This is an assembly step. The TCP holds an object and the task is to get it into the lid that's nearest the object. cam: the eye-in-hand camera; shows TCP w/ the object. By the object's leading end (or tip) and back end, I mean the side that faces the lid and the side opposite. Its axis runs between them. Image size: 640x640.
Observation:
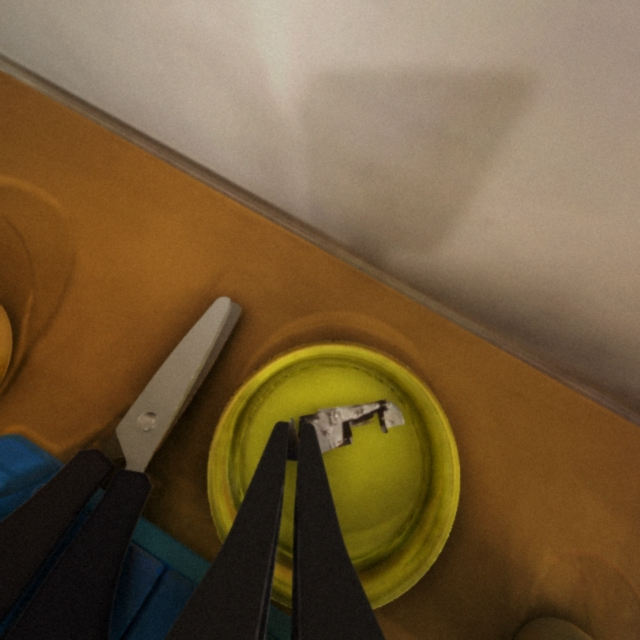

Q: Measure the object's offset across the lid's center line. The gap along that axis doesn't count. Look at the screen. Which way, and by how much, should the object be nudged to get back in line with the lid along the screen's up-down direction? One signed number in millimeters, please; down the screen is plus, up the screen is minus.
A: +9 mm

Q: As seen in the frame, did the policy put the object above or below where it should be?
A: Above
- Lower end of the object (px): (290, 434)
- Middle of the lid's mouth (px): (336, 464)
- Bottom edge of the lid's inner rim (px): (338, 608)
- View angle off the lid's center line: 10°
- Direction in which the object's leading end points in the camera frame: [-0.07, 0.27, 0.96]

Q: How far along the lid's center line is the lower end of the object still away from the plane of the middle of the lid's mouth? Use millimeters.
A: Unclear when looking along the axis: about 0 to 4 mm. A side view would help.
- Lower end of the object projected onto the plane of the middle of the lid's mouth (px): (290, 434)
